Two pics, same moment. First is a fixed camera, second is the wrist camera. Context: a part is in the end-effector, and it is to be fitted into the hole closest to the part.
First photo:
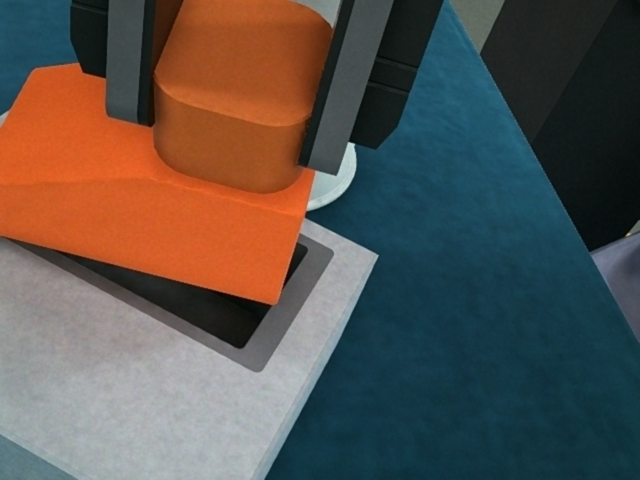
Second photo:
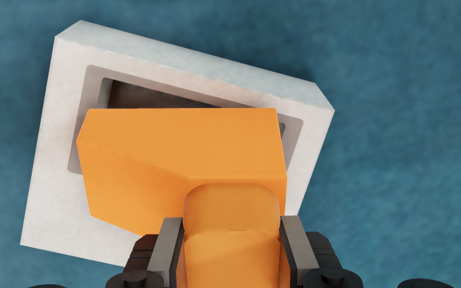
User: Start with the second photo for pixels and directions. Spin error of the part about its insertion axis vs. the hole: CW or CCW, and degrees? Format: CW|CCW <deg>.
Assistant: CCW 15.9

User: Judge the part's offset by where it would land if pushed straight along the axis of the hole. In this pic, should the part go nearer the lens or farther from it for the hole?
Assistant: Farther

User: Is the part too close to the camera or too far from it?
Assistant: Too close

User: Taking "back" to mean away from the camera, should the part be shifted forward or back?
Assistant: back

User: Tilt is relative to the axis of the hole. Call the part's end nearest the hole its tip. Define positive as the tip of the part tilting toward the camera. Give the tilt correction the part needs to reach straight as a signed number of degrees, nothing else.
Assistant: -13.6

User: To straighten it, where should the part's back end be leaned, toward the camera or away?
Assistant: It should be leaned toward the camera.
